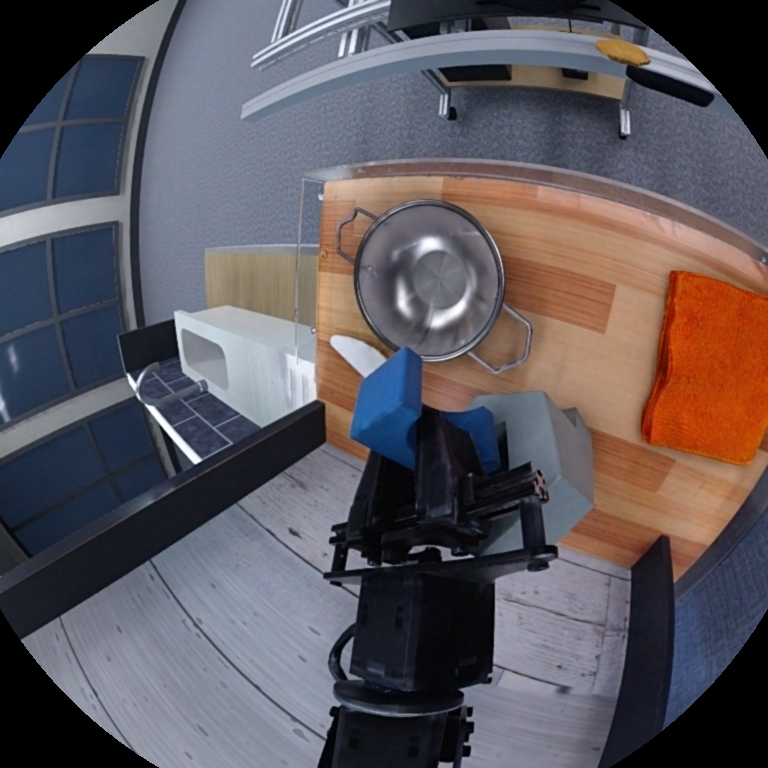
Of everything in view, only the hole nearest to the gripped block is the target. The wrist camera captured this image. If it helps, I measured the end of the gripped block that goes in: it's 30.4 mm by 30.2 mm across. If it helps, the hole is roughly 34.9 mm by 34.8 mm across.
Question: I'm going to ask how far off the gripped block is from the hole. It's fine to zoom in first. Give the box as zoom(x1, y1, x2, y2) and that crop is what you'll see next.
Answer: zoom(310, 310, 540, 540)
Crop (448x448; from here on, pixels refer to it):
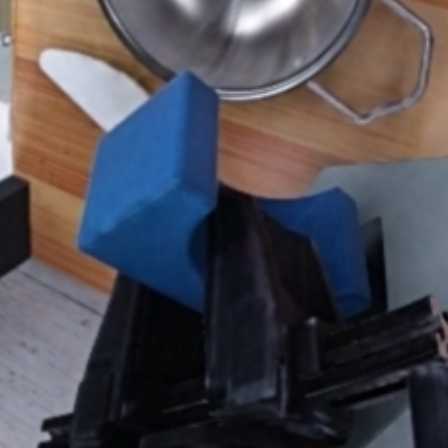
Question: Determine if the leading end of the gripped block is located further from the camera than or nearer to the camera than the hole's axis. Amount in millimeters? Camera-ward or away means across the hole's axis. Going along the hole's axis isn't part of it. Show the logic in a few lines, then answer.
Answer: Leading end at (315, 275), hole at (327, 298)
Gap along the axis ≈ 5.4 mm
Pushed straight in, it lands at (328, 284)
Its miss has a component of 7.3 px further from the camera
Scale that way ≈ 2.62 px/mm
Offset = 7.3 / 2.62 = 2.8 mm
=> 2.8 mm further
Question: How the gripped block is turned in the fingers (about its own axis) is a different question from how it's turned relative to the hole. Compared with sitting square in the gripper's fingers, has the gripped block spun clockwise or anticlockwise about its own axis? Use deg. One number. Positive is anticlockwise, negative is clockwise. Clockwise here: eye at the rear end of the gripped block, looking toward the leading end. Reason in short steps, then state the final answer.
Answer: Across its leading end, its midline runs from (267, 296) to (366, 250)
Square in the fingers, that would run from (267, 295) to (366, 251)
So it's rolled about 1° anticlockwise
=> +1
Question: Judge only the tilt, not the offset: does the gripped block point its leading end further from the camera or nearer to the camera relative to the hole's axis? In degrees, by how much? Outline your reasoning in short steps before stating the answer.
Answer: If it were straight, the gripped block would be seen about 50° from end-on
It's seen about 44° from end-on
Its rear end leans 50 - 44 = 6° nearer to the camera, so its leading end points further from the camera
=> 6° further
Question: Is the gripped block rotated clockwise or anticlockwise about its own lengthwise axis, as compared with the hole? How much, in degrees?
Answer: 2° anticlockwise
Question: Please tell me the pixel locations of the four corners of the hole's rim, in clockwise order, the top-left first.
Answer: (278, 267), (380, 214), (390, 336), (271, 379)
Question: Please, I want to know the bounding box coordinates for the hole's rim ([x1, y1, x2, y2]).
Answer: [271, 214, 390, 379]
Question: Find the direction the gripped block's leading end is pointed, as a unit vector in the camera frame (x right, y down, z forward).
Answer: [0.75, 0.51, 0.43]
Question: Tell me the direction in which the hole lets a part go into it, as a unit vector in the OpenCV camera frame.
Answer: [0.77, 0.55, 0.33]
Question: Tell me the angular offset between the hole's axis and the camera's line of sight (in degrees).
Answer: 48
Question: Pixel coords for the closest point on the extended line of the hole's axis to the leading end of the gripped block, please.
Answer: (314, 288)
